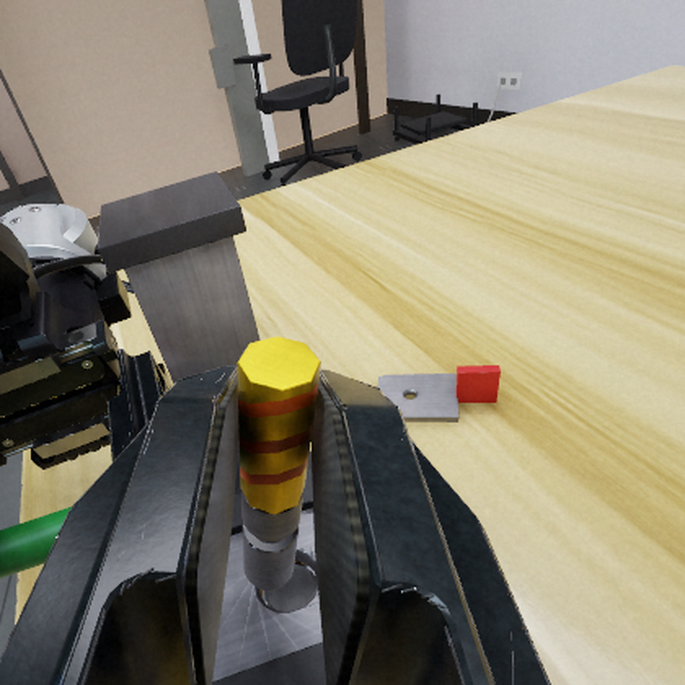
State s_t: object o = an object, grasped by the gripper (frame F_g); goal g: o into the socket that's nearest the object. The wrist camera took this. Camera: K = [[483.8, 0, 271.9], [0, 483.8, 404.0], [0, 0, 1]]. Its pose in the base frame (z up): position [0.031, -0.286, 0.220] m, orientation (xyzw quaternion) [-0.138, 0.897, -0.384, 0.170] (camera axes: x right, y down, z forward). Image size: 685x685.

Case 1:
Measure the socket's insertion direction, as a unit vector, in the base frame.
[0.00, 0.00, -1.00]
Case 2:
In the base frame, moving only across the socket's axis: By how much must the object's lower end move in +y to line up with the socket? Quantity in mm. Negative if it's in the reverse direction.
-2.9
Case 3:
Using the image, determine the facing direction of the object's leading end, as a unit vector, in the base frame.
[0.24, 0.03, -0.97]
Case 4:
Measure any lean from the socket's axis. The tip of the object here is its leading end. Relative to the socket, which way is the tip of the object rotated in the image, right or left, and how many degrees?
Left, 11 degrees
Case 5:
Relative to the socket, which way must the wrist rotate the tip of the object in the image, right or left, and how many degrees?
Right, 11 degrees
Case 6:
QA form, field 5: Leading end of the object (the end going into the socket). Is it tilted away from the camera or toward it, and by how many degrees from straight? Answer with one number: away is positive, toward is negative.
8°
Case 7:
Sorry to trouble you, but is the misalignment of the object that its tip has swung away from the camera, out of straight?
Yes
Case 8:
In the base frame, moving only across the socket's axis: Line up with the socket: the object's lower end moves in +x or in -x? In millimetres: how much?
-x, 2.1 mm
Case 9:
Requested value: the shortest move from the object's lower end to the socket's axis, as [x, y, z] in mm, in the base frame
[-2.1, -2.9, 0.0]
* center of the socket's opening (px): (286, 579)
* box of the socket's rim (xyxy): [255, 551, 318, 610]
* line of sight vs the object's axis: 26 degrees
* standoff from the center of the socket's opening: 8.2 mm
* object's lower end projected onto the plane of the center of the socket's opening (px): (274, 587)
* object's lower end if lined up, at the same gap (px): (280, 562)
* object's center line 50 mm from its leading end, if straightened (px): (209, 424)
